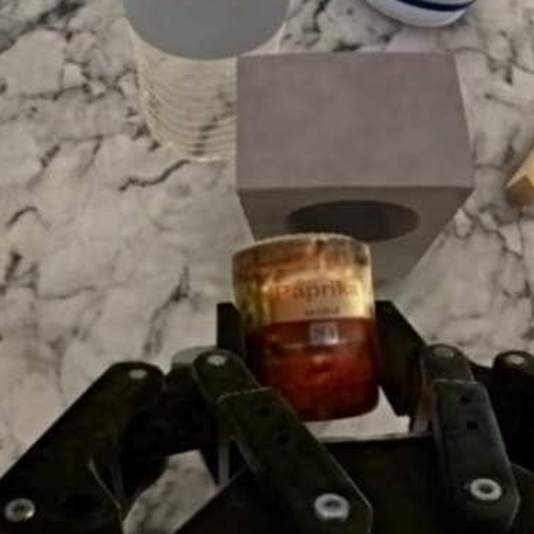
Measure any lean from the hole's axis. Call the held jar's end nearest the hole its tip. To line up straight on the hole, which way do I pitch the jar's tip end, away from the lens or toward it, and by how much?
Away from the lens, 3°
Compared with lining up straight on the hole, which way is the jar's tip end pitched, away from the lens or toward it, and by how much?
Toward the lens, 3°
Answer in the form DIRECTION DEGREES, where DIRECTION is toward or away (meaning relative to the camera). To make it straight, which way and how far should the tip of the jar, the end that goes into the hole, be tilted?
away 3
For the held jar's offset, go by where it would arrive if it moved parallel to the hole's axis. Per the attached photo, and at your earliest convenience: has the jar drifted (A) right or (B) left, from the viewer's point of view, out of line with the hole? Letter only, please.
B
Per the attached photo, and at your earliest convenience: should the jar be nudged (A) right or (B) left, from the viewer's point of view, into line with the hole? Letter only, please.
A
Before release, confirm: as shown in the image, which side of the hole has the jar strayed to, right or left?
Left
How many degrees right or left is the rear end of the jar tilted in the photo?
4° right.
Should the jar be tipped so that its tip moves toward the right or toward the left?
Its tip should move toward the right.
